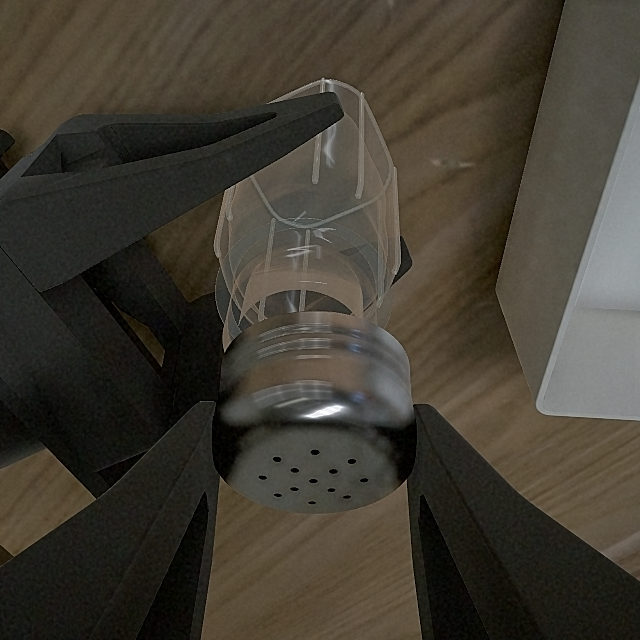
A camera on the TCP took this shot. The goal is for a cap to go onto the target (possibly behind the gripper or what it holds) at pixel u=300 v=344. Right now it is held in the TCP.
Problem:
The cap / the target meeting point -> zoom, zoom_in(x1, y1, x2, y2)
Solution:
zoom_in(140, 160, 500, 520)
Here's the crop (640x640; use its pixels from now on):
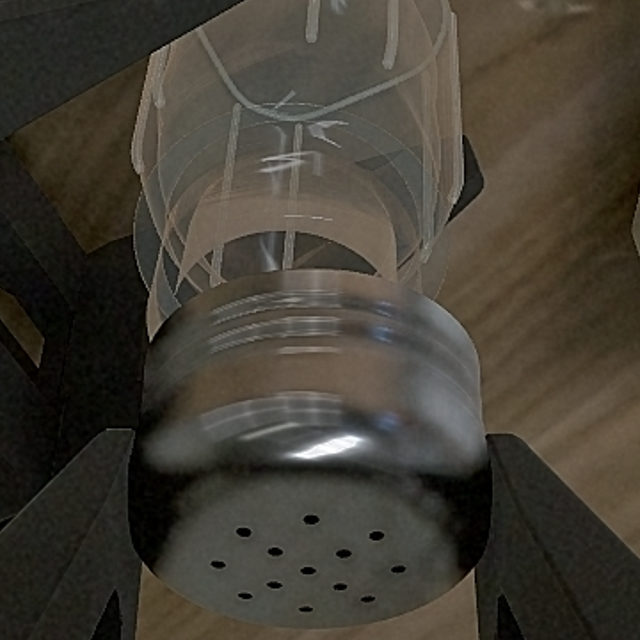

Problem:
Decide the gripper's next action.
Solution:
Swing the cap's rear end 13° towards the camera, pivoting on its leading end. Shift the cap 3.2 mm left and 1.8 mm away from the camera. Then push it straight on.

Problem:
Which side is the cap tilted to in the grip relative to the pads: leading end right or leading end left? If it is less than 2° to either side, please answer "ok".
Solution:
ok
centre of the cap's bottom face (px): [312, 379]
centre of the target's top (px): [285, 327]
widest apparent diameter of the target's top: 278 px
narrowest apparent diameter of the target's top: 218 px
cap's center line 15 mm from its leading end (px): [310, 509]
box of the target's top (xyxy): [148, 210, 423, 430]
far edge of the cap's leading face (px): [303, 471]
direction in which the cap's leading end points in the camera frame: [0.01, -0.74, 0.67]
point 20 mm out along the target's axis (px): [274, 454]
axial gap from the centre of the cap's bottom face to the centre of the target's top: 10.7 mm
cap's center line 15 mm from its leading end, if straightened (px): [307, 485]
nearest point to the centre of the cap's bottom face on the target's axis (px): [279, 391]
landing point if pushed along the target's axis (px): [315, 316]
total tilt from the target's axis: 13°
